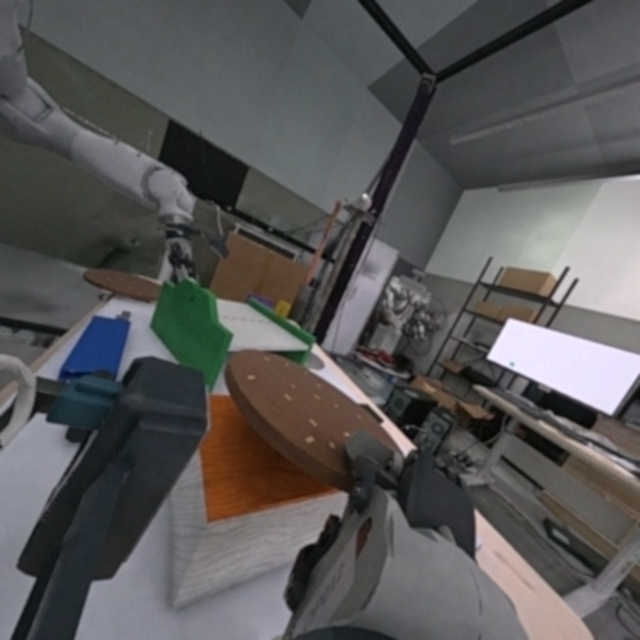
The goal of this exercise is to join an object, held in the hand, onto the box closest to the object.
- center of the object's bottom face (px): (315, 411)
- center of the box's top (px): (312, 434)
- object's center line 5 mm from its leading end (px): (318, 406)
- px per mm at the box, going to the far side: 0.6
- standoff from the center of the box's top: 37 mm
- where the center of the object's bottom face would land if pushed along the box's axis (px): (299, 446)
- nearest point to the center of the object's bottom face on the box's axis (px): (327, 402)

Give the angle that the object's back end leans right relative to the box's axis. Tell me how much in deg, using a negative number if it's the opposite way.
+7.0

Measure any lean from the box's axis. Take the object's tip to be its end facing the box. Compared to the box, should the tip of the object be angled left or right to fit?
Right.

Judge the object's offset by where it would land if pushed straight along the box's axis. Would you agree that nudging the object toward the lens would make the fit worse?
Yes

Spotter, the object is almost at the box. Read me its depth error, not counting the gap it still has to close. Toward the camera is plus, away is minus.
+25 mm

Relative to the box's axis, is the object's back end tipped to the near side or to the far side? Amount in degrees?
9.4° to the far side

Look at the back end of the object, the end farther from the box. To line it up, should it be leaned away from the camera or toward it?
Toward it

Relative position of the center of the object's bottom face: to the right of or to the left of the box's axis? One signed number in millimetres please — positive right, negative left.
-7

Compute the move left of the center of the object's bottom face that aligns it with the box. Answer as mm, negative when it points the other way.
-7
